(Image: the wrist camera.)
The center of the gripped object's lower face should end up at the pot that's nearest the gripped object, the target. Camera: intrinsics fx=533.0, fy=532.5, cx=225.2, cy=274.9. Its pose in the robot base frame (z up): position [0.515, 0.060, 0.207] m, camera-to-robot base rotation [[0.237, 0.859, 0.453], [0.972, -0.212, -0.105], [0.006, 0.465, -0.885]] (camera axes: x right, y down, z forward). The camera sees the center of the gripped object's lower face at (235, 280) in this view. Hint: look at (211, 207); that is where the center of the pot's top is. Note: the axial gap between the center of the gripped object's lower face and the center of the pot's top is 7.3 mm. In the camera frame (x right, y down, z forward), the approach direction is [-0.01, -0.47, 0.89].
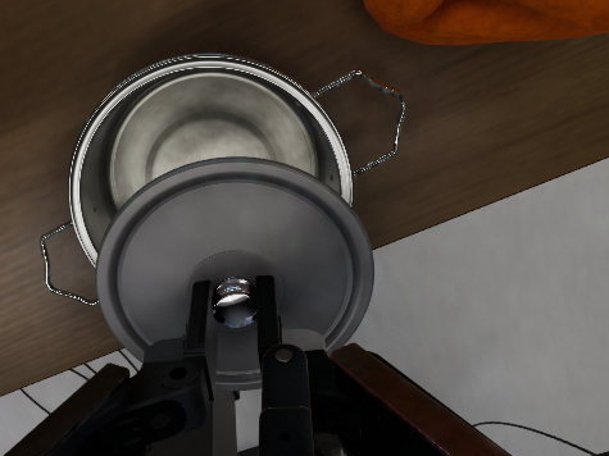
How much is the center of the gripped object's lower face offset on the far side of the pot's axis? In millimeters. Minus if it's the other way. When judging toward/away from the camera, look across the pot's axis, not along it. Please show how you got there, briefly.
Leading end at (235, 280), pot at (211, 207)
Gap along the axis ≈ 7.3 mm
Pushed straight on, it lands at (235, 271)
Its miss has a component of 63.8 px away from the camera
Scale that way ≈ 2.55 px/mm
Offset = 63.8 / 2.55 = 25.0 mm
Final answer: 25.0
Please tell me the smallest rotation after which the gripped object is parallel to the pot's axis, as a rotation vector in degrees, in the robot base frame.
[-1, -5, 0]
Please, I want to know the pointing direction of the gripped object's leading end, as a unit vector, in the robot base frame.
[-0.09, 0.01, -1.00]
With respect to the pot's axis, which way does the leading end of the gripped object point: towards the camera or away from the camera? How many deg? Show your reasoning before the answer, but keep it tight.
If it were straight, the gripped object would be seen about 28° from end-on
It's seen about 33° from end-on
Its back end leans 33 - 28 = 5° away from the camera, so its leading end points towards the camera
Final answer: 5° towards
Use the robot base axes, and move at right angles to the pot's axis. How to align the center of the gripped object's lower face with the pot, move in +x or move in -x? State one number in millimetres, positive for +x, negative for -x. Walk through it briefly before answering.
Move right ≈ -8.4 mm, along [0.23, 0.97, 0.00]
Move away from the camera ≈ -25.0 mm, along [0.97, -0.23, 0.00]
x: -8.4 × 0.23 + -25.0 × 0.97 = -26.2 mm
Final answer: -26.2
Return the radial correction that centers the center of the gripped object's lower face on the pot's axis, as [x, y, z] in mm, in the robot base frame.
[-26.3, -2.3, 0.0]
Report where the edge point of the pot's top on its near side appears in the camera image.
(208, 52)
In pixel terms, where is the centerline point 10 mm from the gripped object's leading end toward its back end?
(236, 296)
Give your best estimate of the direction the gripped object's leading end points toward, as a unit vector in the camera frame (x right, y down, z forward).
[-0.01, -0.54, 0.84]
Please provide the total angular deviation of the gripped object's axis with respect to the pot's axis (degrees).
5
